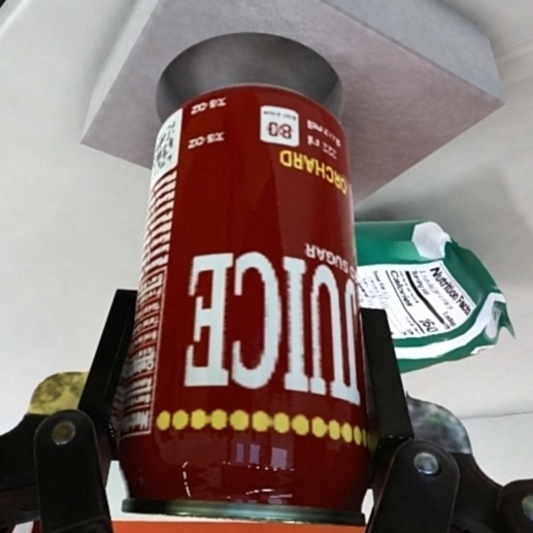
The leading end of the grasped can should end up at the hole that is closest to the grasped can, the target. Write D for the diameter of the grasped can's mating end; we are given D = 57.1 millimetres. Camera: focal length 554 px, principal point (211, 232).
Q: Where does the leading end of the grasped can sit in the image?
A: (251, 136)

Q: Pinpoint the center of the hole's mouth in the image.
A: (248, 109)

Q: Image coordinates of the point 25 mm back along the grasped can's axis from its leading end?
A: (249, 207)

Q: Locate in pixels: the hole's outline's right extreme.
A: (343, 112)

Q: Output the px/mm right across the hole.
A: 3.2

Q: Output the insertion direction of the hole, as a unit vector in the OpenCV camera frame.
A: [0.07, -0.86, 0.51]

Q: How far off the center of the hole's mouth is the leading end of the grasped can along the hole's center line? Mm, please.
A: 10 mm

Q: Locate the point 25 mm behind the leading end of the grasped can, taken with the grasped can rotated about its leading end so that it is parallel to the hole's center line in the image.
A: (248, 204)

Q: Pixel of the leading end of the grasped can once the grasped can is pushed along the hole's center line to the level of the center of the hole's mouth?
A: (252, 111)

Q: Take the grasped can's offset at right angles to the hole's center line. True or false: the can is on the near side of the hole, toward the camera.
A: False

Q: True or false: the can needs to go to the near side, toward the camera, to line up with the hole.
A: True

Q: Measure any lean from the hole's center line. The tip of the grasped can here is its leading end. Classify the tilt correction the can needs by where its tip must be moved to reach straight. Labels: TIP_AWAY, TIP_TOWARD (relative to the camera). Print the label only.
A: TIP_AWAY

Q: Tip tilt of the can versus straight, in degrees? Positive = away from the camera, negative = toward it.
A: -3°

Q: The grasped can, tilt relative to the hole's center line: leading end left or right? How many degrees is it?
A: left, 1°

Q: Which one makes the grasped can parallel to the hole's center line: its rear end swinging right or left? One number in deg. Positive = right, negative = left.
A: -1
